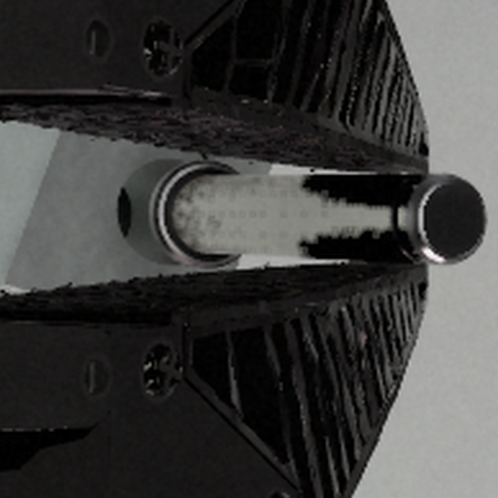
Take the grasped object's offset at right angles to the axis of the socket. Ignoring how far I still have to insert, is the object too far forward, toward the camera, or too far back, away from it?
It's too far forward.

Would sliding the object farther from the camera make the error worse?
No
